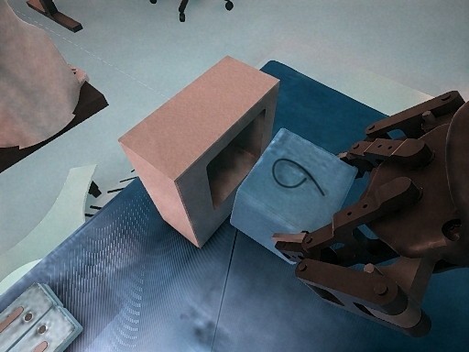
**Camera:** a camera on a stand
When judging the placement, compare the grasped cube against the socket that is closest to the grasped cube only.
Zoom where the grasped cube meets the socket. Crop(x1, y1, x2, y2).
crop(110, 0, 340, 230)
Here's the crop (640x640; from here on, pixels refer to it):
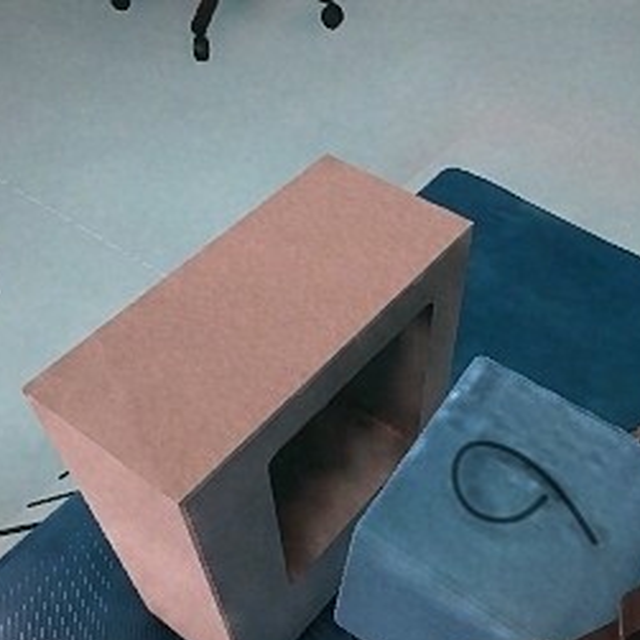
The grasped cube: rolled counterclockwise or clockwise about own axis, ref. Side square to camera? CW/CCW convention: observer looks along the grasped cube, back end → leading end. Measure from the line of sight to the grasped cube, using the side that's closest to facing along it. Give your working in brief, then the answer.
Across its leading end, its midline runs from (339, 582) to (453, 416)
Square to the camera, that would run from (341, 590) to (458, 396)
So it's rolled about 28° clockwise
=> Clockwise
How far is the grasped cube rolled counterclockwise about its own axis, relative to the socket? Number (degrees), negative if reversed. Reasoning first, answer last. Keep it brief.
Across its leading end, its midline runs from (339, 582) to (453, 416)
Matched to the socket, that would run from (339, 581) to (452, 417)
So it's rolled about 1° counterclockwise
=> 1
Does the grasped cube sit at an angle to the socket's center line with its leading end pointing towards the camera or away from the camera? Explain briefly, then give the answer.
If it were straight, the grasped cube would be seen about 74° from end-on
It's seen about 83° from end-on
Its back end leans 83 - 74 = 9° away from the camera, so its leading end points towards the camera
=> Towards
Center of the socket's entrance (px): (357, 452)
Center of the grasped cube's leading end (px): (399, 494)
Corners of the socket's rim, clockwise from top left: (266, 461), (434, 295), (417, 447), (289, 589)
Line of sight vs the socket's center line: 69°
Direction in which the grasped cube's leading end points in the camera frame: [-0.84, -0.51, 0.18]
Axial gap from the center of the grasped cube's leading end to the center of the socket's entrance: 17.8 mm
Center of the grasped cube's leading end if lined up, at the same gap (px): (403, 482)
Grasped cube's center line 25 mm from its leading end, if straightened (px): (468, 538)
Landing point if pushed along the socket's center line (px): (353, 464)
